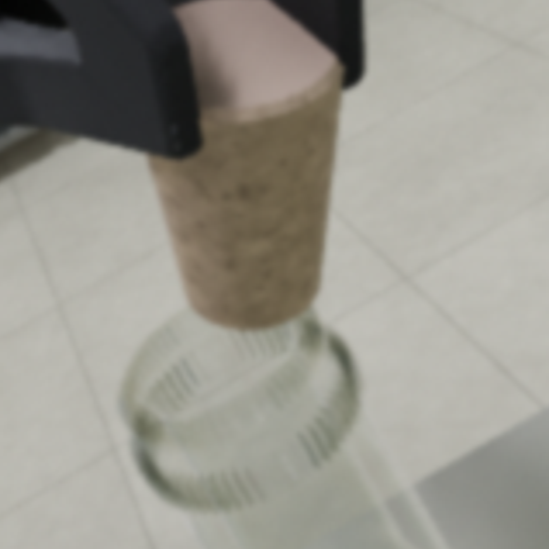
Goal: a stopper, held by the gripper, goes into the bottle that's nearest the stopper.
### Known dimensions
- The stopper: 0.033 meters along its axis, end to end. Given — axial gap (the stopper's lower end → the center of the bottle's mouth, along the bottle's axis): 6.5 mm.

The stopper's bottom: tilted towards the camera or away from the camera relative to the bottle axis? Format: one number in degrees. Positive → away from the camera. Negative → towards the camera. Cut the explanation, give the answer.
16

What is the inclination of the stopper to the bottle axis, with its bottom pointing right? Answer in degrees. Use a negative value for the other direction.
-16

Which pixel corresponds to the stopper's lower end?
(252, 285)

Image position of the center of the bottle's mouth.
(211, 350)

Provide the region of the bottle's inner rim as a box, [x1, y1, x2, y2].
[133, 294, 292, 412]

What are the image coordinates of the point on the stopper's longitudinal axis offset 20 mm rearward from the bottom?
(241, 154)

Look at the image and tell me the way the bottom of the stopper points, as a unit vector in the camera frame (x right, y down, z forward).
[0.03, 0.70, 0.71]

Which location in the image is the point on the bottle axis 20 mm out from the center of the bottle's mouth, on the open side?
(140, 224)

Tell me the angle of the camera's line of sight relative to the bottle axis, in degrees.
58

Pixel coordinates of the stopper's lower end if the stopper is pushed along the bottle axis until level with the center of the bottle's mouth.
(273, 325)
